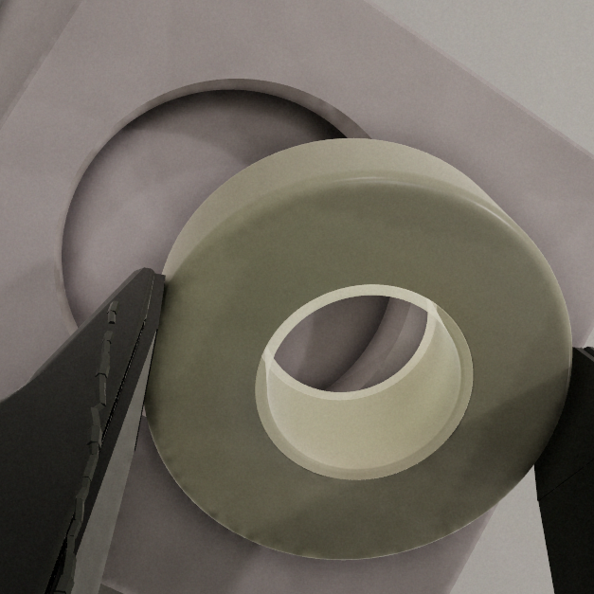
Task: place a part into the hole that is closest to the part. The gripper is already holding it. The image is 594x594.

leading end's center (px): (345, 317)
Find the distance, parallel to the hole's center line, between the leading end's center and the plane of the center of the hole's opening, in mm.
Can't tell exactly from nearly end-on: roughly 7 to 19 mm. A side view would help.
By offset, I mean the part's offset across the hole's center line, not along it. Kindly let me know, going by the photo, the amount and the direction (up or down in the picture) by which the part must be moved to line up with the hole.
Up, 7 mm
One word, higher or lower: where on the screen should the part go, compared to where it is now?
higher
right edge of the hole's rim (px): (416, 258)
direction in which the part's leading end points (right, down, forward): [-0.14, -0.34, 0.93]
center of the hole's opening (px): (245, 260)
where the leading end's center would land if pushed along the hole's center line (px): (323, 305)
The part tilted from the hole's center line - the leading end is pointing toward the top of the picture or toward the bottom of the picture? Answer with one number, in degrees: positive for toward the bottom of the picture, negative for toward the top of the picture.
-17
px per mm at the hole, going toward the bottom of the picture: 7.1
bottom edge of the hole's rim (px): (246, 439)
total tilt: 18 deg
